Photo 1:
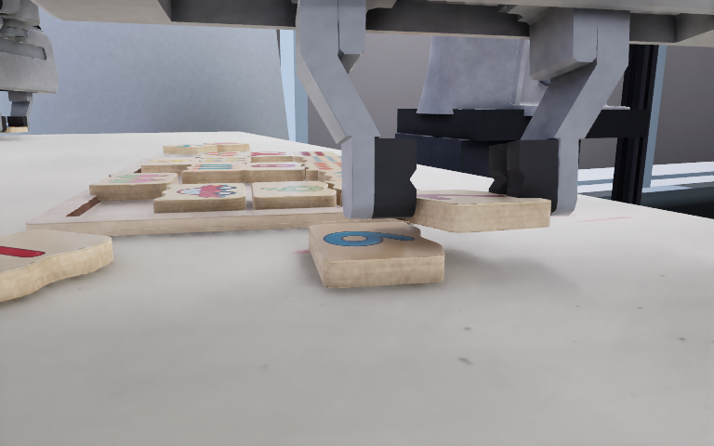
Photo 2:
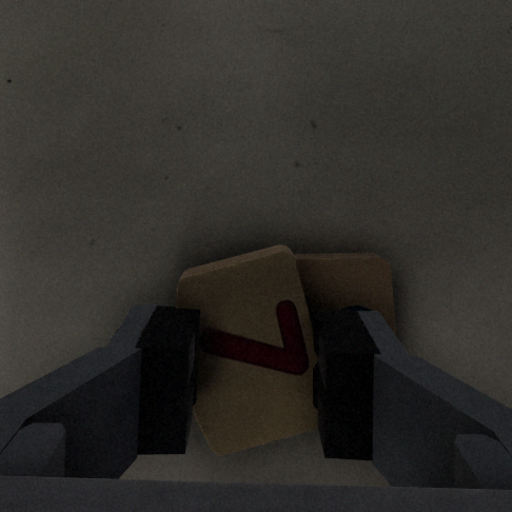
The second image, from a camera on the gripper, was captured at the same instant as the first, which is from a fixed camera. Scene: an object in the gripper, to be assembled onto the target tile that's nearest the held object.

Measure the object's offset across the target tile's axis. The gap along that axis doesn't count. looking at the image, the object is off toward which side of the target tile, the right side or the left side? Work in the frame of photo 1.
the right side
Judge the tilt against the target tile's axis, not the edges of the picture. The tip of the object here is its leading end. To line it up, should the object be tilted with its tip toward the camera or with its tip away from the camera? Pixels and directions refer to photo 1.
Tilt it 4.5° with its tip away from the camera.
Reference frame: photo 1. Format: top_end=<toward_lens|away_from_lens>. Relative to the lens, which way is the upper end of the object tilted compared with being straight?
top_end=away_from_lens
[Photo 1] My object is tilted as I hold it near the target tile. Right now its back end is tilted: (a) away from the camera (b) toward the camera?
a
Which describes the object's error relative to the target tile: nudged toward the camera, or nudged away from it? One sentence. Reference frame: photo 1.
It's nudged away from the camera.
